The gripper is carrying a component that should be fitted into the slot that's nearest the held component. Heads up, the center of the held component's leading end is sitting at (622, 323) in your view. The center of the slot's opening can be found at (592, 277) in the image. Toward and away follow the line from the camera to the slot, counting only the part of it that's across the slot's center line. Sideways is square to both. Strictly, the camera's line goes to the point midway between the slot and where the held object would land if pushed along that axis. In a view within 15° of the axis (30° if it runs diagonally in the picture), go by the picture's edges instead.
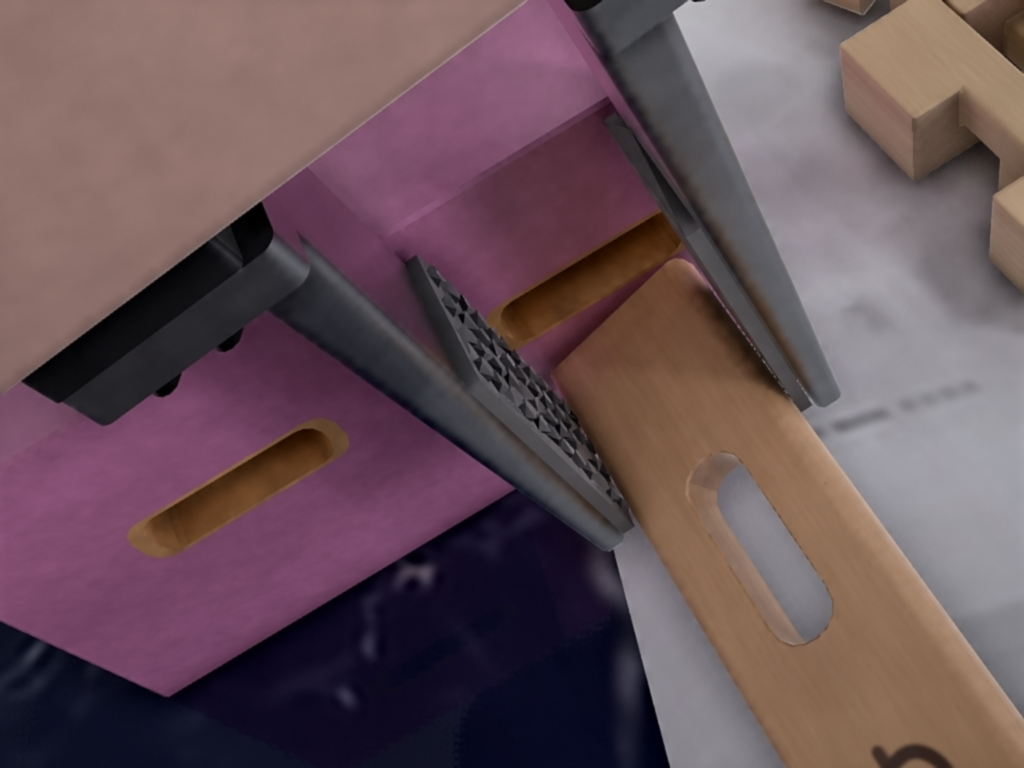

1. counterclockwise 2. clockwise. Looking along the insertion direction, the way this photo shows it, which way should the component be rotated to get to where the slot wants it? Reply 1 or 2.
2

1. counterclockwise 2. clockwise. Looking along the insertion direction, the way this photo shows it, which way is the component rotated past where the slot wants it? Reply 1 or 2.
1

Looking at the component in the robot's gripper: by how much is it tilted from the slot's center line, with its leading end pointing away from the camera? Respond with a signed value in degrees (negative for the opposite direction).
1

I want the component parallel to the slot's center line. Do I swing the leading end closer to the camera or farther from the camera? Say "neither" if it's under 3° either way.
neither

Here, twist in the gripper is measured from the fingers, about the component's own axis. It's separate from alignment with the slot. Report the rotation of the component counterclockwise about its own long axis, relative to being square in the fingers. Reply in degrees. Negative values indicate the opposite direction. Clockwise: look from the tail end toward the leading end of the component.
15

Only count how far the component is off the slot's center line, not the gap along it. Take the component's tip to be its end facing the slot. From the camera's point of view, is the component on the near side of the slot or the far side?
The far side.

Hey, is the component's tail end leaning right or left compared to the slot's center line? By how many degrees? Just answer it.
0°

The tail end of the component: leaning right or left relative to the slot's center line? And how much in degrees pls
0°
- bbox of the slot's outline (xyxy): [501, 211, 682, 340]
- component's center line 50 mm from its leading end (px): (789, 576)
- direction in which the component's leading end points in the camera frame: [-0.42, -0.73, 0.54]
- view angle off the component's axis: 57°
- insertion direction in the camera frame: [-0.43, -0.74, 0.52]
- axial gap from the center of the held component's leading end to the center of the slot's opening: 2.1 mm
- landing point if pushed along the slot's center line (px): (615, 314)
